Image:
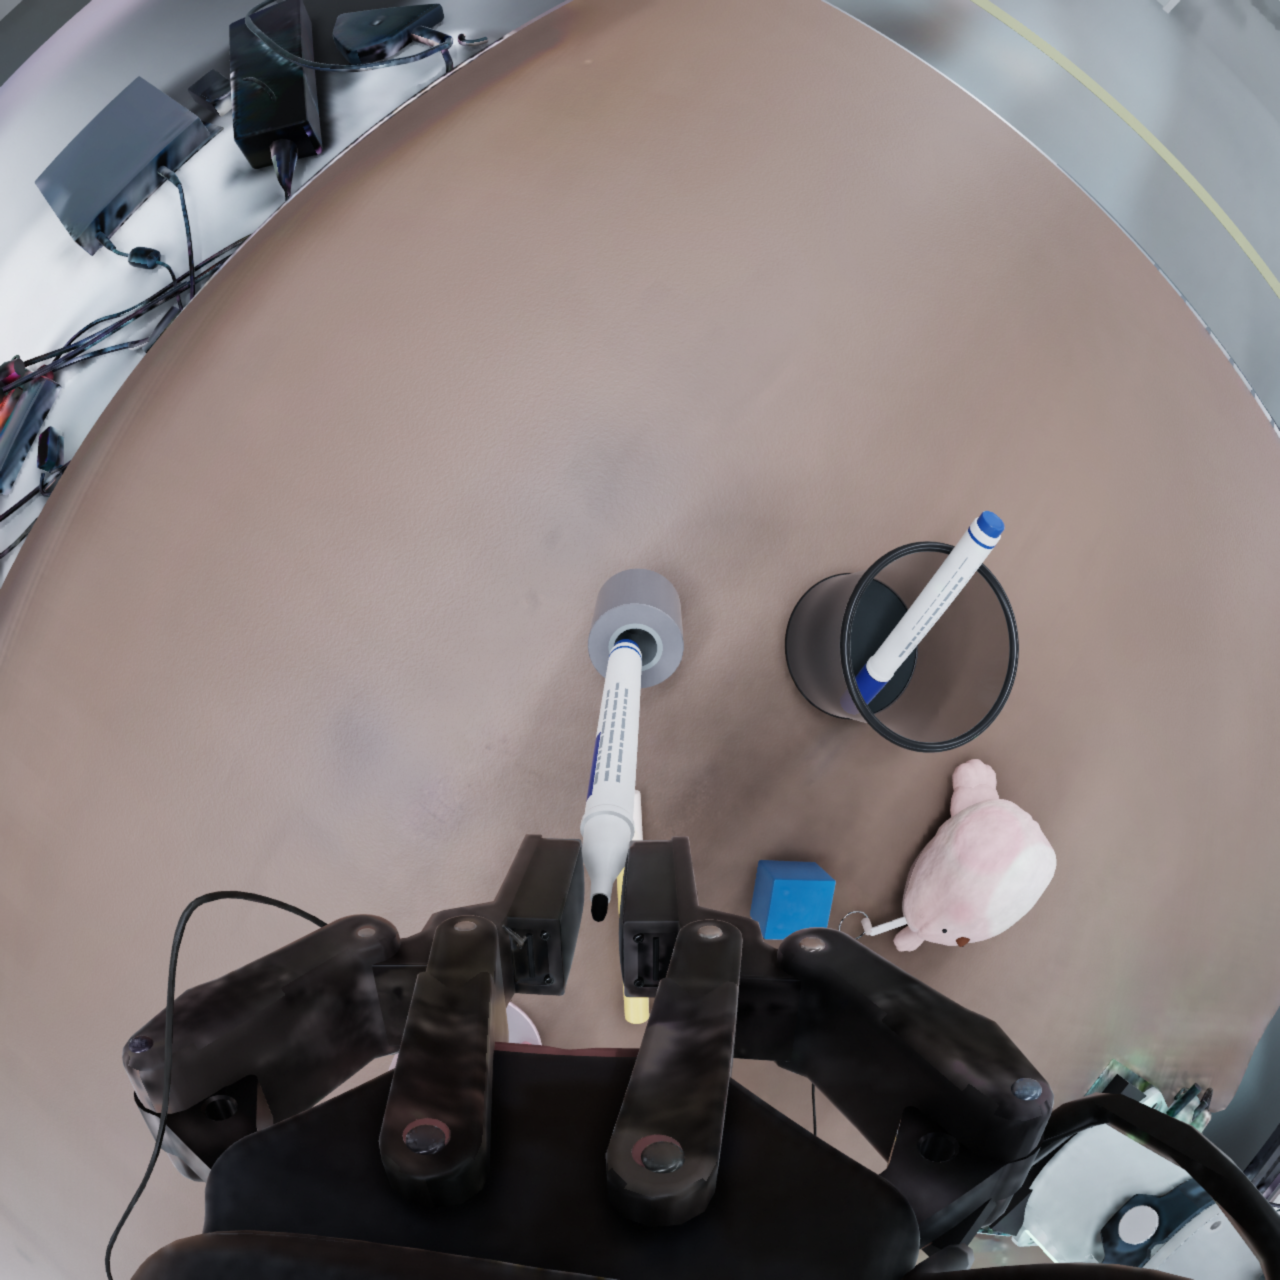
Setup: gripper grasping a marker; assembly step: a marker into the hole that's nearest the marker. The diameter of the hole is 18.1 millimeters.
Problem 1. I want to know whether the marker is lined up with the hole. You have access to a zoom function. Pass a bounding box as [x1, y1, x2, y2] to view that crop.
[570, 600, 680, 710]
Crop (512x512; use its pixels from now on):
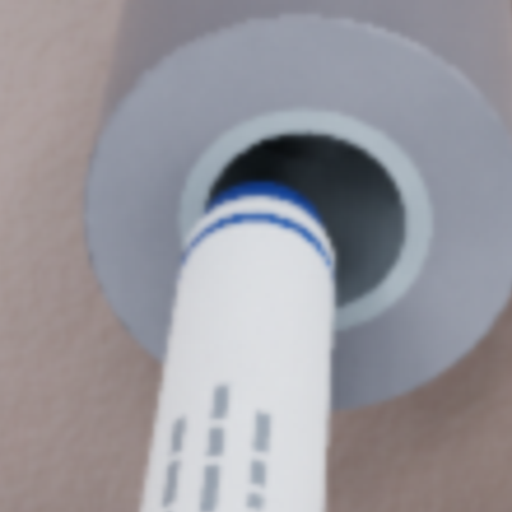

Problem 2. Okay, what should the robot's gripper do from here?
Shift the marker 3.8 mm right and 1.6 mm to the near side. Then slide it straight in.
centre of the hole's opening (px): (305, 223)
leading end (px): (261, 237)
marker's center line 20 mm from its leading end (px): (250, 347)
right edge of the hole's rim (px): (406, 231)
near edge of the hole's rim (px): (312, 132)
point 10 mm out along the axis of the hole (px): (301, 277)
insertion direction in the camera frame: [0.02, -0.45, 0.89]

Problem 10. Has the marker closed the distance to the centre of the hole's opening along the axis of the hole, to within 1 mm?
yes
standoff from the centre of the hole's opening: 0.2 mm
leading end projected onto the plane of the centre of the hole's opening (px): (261, 236)
